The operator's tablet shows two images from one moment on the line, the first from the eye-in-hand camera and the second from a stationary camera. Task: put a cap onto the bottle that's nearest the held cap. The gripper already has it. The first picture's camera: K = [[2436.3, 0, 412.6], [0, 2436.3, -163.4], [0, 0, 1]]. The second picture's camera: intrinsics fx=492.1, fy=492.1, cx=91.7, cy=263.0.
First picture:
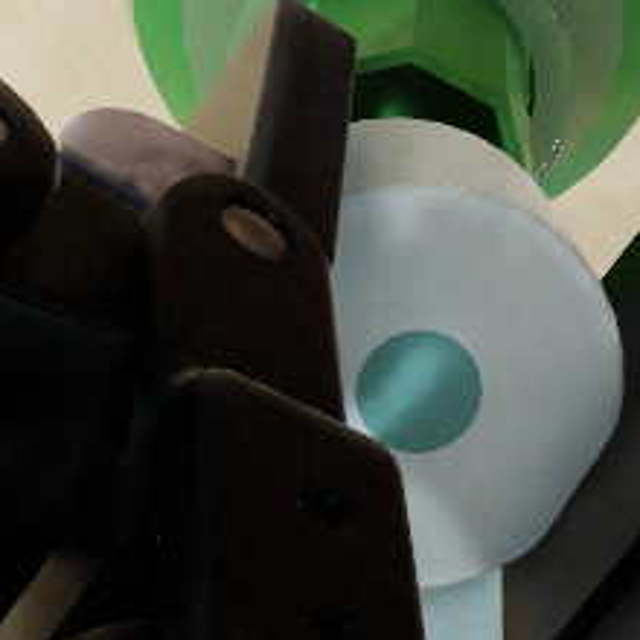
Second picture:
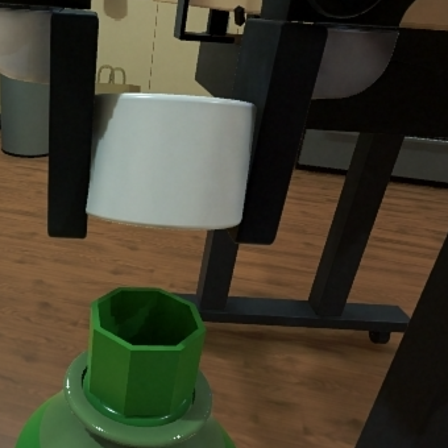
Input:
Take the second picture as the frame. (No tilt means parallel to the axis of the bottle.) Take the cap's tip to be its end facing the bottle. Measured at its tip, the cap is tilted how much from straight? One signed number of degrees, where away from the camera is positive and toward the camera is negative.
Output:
-13°

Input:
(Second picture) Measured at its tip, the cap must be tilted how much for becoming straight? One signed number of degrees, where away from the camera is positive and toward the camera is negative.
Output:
+13°

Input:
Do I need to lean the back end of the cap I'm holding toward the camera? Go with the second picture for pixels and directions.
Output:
Yes.

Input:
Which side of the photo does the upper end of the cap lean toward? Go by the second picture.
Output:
The left.

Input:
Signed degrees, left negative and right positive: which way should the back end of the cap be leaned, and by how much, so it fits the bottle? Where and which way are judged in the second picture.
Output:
+2°
